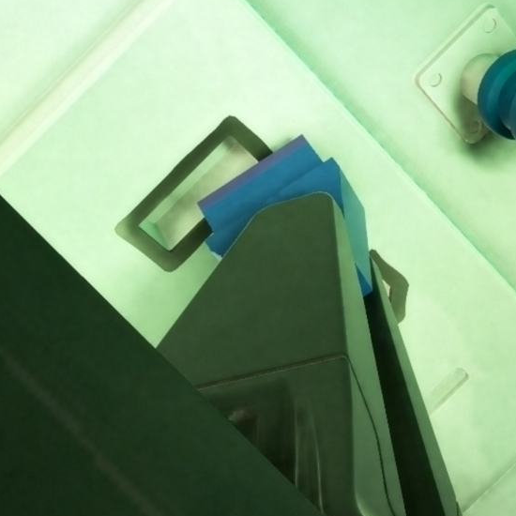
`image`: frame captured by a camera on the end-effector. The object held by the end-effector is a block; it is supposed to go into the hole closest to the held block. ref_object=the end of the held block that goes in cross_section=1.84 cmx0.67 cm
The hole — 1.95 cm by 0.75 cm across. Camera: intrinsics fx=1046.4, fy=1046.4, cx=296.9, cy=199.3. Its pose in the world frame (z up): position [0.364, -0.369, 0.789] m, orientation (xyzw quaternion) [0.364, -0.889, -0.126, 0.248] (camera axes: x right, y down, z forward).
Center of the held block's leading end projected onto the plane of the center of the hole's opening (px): (251, 172)
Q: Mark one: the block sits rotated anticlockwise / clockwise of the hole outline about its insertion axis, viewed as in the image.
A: clockwise
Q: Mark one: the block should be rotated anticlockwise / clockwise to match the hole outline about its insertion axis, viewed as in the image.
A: anticlockwise
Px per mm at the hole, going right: 6.6
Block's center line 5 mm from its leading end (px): (270, 201)
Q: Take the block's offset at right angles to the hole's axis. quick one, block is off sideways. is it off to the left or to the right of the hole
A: to the right
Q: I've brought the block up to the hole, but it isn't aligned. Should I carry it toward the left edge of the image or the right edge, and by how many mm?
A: The left edge, 8.1 mm
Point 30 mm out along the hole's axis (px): (265, 291)
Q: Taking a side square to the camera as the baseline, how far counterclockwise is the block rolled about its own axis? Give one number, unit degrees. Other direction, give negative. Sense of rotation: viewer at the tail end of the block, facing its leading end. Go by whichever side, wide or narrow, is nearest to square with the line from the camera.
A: 3
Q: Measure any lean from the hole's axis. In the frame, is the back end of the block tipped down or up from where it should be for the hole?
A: down
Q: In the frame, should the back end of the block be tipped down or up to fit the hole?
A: up
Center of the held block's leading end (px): (259, 182)
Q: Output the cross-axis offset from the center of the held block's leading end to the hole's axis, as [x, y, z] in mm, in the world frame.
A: [3.5, 7.7, 0.0]
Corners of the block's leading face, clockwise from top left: (196, 202), (301, 133), (319, 162), (217, 229)
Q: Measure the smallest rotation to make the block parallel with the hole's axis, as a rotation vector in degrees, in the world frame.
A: [6, 9, 0]
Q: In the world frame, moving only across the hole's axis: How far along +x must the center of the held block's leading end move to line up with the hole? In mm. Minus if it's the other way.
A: 3.5
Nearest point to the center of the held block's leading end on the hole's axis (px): (206, 204)
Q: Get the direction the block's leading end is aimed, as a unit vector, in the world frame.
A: [0.16, -0.10, -0.98]
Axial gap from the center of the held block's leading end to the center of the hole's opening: 3.6 mm
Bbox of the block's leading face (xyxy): [196, 133, 319, 229]
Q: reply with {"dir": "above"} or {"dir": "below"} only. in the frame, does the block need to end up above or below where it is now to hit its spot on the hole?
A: {"dir": "below"}
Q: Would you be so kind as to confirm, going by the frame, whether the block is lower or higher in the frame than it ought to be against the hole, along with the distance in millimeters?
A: Higher, 2.3 mm
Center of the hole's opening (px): (199, 195)
